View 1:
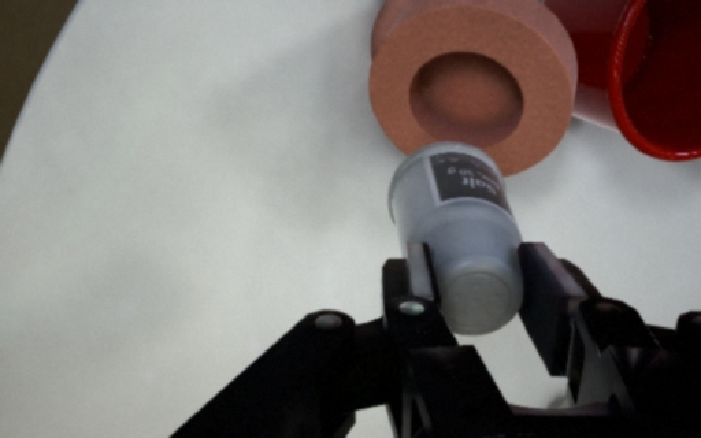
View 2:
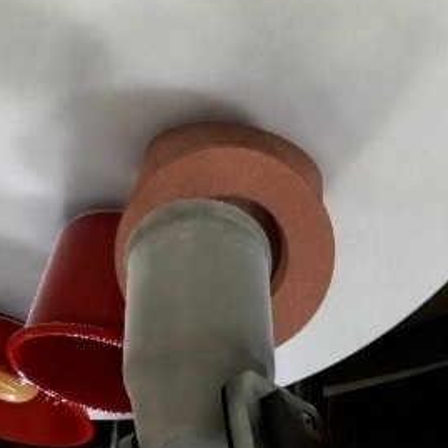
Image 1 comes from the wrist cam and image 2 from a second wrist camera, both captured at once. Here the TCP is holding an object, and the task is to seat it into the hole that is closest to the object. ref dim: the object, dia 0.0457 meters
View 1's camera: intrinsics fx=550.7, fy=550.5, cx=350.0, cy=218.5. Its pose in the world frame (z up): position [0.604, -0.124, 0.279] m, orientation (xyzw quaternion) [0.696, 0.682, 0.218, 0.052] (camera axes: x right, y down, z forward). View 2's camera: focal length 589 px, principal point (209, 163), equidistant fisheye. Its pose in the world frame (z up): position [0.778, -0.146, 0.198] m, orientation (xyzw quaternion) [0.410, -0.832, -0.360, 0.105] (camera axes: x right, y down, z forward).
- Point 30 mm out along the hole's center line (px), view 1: (447, 146)
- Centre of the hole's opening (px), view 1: (464, 103)
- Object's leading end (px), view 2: (197, 257)
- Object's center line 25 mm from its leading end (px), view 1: (453, 224)
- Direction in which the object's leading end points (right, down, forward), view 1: [0.03, -0.46, 0.89]
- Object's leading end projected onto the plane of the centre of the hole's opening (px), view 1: (467, 131)
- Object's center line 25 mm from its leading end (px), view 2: (198, 313)
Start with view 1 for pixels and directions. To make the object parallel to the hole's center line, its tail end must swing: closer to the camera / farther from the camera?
Farther
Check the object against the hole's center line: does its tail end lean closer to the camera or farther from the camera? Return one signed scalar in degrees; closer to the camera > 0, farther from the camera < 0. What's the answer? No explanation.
+24
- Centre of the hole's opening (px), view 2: (226, 257)
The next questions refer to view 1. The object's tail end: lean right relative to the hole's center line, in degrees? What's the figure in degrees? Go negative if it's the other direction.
+14
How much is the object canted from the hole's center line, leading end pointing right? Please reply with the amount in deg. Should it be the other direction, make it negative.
-14
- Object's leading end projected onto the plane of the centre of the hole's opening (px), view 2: (196, 235)
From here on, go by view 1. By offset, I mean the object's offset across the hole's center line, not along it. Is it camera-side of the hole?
No.
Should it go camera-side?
Yes.
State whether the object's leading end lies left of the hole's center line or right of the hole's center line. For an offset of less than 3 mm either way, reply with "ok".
Right
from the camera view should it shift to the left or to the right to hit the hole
to the left
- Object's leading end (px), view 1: (445, 194)
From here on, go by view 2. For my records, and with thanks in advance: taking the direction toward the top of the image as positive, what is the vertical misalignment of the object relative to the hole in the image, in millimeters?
+8.6 mm
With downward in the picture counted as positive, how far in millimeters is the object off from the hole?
-8.6 mm
